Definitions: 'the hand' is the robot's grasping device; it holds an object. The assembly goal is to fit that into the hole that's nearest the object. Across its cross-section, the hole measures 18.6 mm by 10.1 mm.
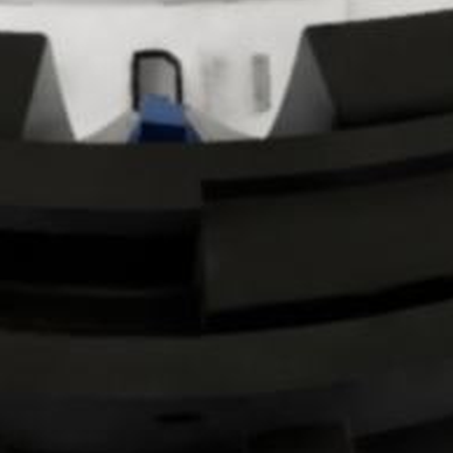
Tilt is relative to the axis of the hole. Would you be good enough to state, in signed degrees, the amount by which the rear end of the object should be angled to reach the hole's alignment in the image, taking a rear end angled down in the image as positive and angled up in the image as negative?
-8°
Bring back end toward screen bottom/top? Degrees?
Toward screen top, 8°
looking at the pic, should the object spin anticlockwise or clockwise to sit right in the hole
anticlockwise
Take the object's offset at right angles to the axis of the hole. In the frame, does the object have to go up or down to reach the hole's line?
It has to go up in the frame.
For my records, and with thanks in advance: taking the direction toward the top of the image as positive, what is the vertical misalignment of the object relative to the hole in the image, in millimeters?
-6.9 mm
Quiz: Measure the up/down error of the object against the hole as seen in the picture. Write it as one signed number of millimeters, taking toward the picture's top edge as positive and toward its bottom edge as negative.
-6.9 mm
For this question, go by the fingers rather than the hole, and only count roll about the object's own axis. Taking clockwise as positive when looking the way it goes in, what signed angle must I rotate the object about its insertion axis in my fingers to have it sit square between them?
-8°
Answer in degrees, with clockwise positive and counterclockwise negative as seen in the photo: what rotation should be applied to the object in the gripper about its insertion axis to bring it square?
-8°
